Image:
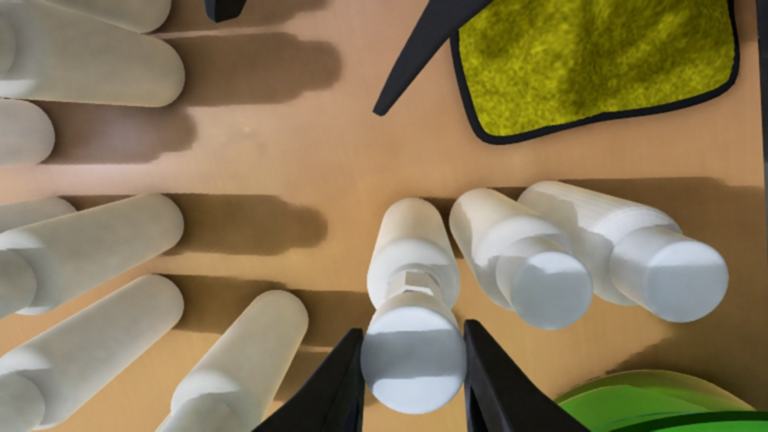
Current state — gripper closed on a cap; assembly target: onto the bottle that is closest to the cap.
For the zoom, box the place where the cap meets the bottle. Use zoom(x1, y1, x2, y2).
zoom(290, 182, 540, 432)
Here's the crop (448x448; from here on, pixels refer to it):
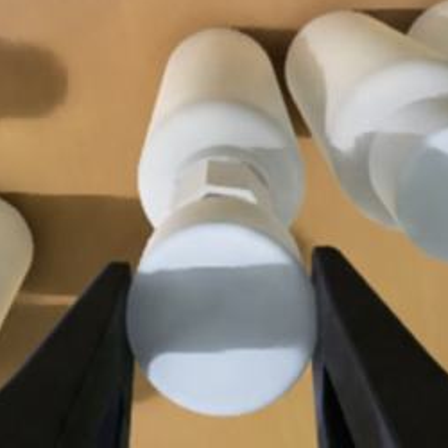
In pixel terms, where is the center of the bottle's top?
(221, 236)
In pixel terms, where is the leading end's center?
(221, 278)
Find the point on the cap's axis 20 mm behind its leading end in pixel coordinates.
(221, 314)
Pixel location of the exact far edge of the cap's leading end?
(223, 361)
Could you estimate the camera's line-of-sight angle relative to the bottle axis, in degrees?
23°
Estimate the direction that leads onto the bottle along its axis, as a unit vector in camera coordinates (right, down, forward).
[0.06, -0.20, 0.98]
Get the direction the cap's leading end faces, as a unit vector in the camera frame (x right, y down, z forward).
[0.07, 0.03, 1.00]
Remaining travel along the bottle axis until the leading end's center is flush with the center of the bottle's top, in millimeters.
22.8 mm
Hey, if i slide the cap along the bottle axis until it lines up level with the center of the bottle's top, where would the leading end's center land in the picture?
(220, 220)
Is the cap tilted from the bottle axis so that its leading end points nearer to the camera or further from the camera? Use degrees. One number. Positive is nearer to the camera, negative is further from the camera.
-13
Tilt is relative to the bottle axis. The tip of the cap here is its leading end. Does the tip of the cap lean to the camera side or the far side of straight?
It leans to the far side, by 13°.
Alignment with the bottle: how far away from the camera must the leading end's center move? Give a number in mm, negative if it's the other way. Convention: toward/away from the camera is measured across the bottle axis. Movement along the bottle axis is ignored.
3.0
